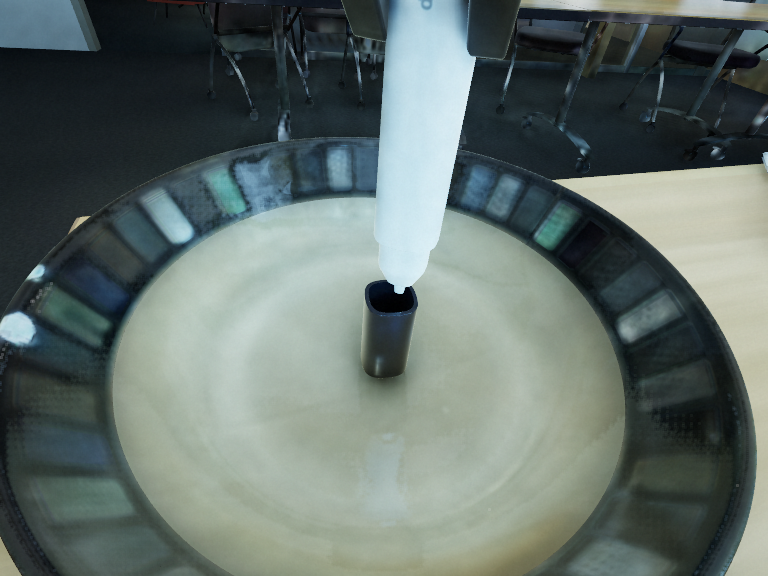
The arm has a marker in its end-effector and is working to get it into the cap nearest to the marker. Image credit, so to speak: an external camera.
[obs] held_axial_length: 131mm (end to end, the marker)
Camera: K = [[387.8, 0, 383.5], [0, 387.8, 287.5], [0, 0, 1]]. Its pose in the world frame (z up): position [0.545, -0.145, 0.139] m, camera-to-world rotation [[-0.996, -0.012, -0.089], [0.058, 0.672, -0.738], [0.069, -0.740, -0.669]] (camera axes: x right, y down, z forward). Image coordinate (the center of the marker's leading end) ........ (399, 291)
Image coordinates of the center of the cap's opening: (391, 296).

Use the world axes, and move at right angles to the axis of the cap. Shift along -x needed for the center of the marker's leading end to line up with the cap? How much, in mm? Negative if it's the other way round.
-2.1
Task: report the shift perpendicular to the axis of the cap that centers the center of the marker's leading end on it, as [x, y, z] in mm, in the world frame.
[2.1, -2.4, 0.0]
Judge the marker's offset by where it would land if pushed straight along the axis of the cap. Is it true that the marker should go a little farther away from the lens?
Yes
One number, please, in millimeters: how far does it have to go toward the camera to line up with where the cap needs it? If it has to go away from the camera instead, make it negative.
-2.0 mm
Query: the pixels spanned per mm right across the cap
2.9
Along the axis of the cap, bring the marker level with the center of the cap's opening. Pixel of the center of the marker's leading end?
(397, 301)
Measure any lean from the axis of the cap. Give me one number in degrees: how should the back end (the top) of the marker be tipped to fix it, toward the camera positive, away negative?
-4°
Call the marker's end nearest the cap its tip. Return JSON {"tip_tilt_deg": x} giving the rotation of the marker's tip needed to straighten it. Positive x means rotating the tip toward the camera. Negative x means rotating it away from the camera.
{"tip_tilt_deg": 4}
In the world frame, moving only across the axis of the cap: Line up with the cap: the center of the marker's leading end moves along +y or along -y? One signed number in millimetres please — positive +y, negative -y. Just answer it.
-2.4
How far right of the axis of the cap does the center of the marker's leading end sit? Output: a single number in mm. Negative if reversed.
2.5
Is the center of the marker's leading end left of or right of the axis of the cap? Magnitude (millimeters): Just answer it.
Right, 2.5 mm
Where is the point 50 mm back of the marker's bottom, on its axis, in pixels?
(418, 146)
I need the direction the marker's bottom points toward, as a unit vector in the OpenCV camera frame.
[-0.06, 0.69, 0.72]
